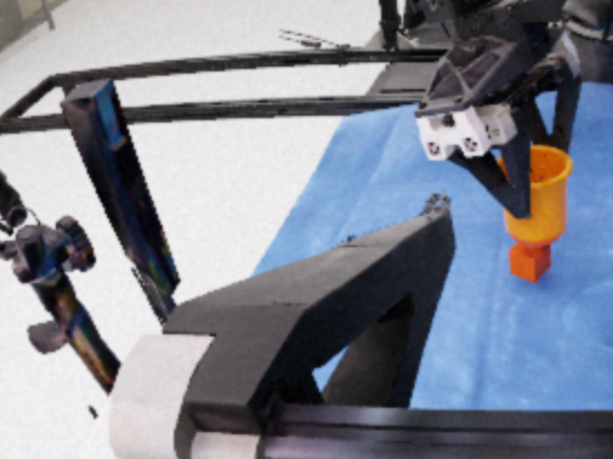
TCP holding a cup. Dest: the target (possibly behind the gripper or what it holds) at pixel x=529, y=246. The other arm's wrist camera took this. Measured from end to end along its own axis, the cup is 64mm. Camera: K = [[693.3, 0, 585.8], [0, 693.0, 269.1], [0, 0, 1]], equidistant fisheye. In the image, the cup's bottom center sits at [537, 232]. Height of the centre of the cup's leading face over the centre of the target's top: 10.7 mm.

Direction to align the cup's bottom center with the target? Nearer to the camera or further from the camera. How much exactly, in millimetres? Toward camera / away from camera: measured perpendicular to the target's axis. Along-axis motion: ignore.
Unclear from this view: somewhere between 10.0 mm nearer and 2.0 mm further. I'd look again from closer, or from another side.

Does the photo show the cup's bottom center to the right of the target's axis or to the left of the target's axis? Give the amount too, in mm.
Right, 6.7 mm
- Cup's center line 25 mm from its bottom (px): [535, 207]
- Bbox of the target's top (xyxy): [507, 233, 551, 260]
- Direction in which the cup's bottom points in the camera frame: [0.01, 0.77, 0.64]
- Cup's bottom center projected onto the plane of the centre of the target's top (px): [537, 243]
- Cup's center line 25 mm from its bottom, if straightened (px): [536, 207]
